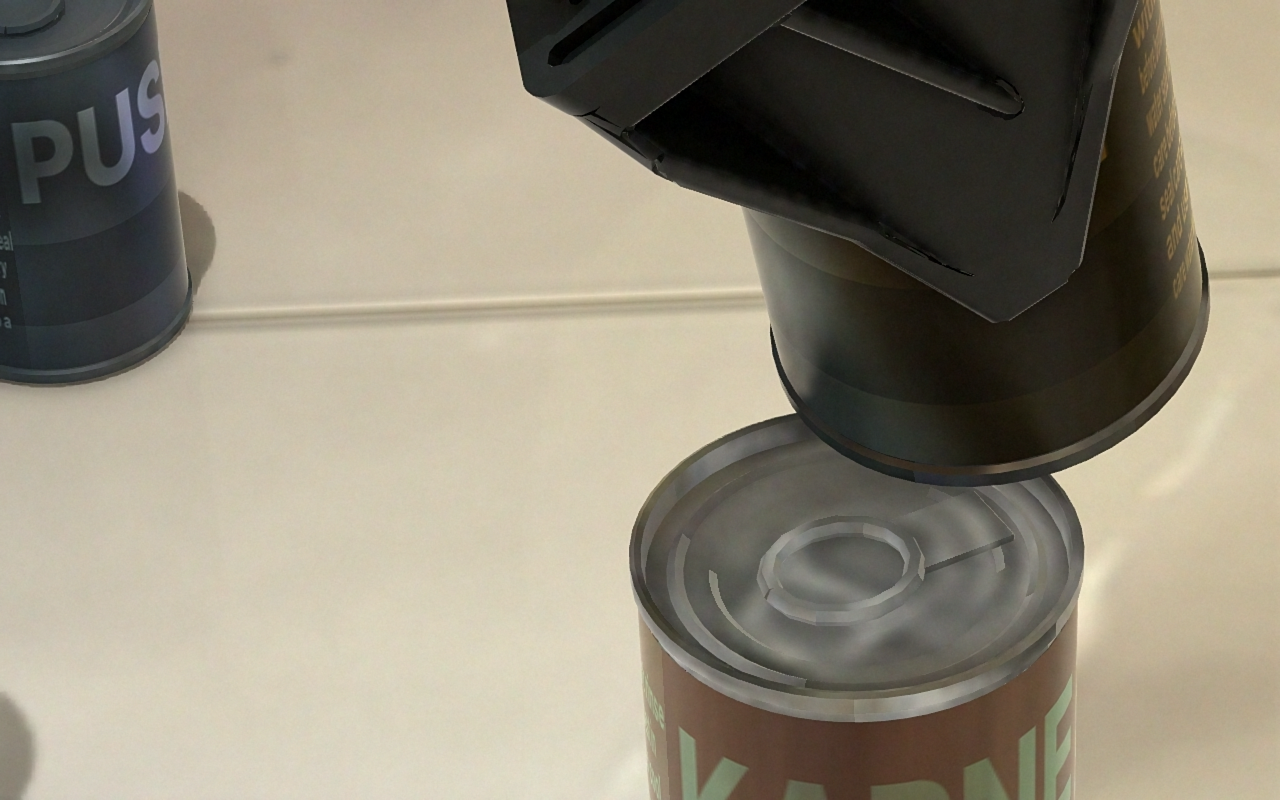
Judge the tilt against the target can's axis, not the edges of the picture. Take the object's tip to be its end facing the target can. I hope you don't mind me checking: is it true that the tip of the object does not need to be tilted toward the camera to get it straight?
No
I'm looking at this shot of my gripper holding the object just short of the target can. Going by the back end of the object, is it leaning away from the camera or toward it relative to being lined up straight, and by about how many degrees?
Toward the camera, 11°
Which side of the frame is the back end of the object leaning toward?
Left
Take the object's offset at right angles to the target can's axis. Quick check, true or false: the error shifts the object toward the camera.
False
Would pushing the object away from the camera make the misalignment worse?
Yes
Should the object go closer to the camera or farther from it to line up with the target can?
Closer
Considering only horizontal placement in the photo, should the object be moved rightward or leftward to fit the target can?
It should be moved leftward.
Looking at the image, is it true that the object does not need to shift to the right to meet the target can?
Yes
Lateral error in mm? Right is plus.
16 mm
